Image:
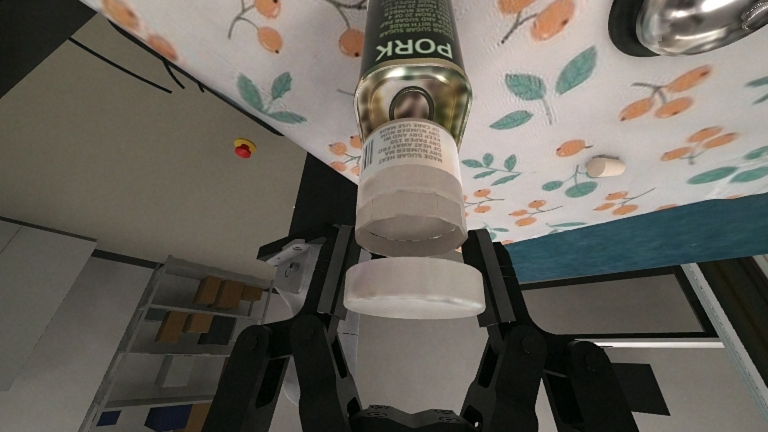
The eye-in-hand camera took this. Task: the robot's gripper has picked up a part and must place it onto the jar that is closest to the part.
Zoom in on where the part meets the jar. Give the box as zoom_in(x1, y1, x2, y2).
zoom_in(280, 160, 490, 370)
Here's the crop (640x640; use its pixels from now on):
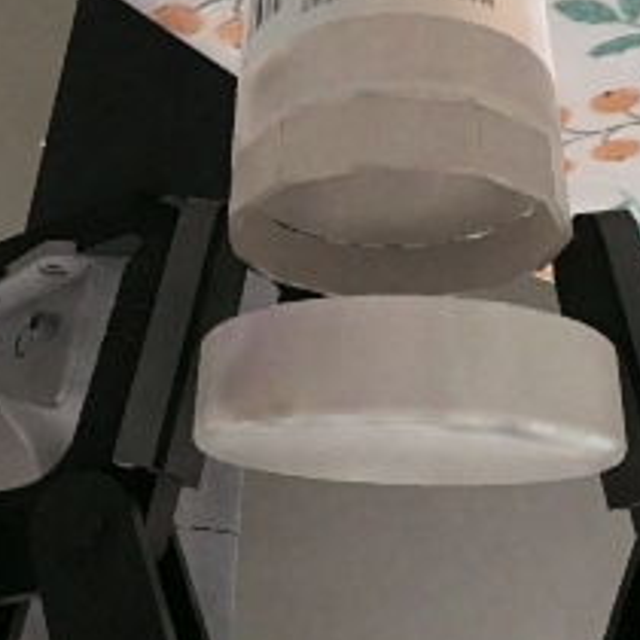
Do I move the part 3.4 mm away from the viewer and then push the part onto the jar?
Not yet. That move goes the wrong way. Shift the part 3.4 mm toward the viewer. Then slide it straight on.
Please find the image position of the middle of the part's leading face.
(402, 360)
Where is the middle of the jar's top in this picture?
(395, 244)
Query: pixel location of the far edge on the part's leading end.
(403, 402)
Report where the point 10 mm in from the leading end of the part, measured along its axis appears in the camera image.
(403, 436)
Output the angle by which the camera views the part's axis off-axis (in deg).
75°
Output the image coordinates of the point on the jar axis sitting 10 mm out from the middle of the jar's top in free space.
(397, 312)
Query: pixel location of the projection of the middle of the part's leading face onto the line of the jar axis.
(397, 353)
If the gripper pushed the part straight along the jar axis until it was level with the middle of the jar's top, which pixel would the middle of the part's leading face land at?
(400, 253)
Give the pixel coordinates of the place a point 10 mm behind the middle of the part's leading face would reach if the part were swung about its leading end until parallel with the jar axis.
(404, 436)
